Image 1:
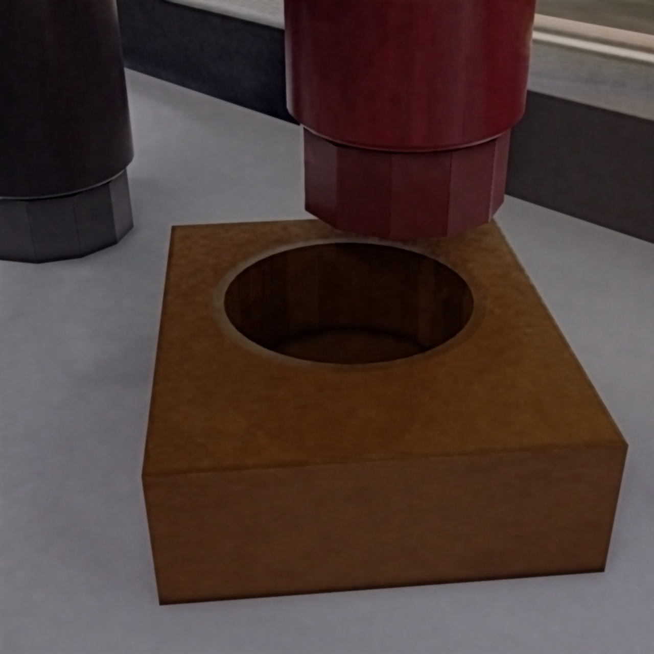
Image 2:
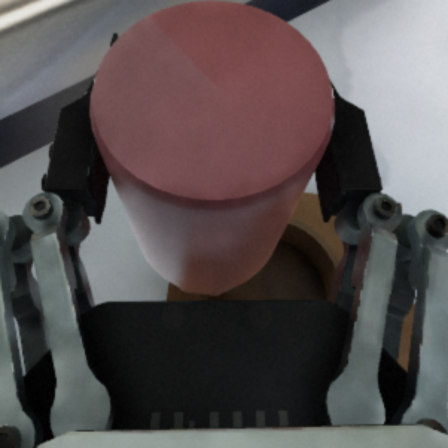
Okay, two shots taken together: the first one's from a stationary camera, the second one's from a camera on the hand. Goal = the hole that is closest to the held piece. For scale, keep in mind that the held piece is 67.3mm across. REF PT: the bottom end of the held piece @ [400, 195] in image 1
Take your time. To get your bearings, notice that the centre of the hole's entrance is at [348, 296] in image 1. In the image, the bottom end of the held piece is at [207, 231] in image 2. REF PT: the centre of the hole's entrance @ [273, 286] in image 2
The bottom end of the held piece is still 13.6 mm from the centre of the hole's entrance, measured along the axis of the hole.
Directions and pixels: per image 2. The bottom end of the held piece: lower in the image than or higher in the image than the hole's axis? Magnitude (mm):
Higher, 23.7 mm

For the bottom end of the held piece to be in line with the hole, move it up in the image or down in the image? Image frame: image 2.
Down

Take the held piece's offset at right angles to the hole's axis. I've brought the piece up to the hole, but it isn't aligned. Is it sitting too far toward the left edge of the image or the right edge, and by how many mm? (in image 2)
The left edge, 34.0 mm

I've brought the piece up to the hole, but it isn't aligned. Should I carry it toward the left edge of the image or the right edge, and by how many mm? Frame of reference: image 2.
The right edge, 34.0 mm

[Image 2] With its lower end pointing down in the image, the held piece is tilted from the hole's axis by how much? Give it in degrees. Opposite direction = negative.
0

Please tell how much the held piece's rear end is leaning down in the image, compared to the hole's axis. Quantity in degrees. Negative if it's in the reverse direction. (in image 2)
0

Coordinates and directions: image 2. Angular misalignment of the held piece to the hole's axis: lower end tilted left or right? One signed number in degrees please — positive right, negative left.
-1
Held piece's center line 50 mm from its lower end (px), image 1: [407, 25]
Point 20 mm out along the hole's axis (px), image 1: [348, 229]
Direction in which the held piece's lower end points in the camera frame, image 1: [0.01, 0.85, 0.52]
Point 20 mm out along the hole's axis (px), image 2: [278, 278]
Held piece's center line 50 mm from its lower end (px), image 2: [208, 196]
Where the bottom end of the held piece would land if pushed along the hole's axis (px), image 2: [207, 239]
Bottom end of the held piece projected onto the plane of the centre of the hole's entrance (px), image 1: [399, 236]

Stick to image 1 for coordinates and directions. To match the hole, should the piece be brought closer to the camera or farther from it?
Closer

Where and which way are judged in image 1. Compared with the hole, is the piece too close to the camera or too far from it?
Too far
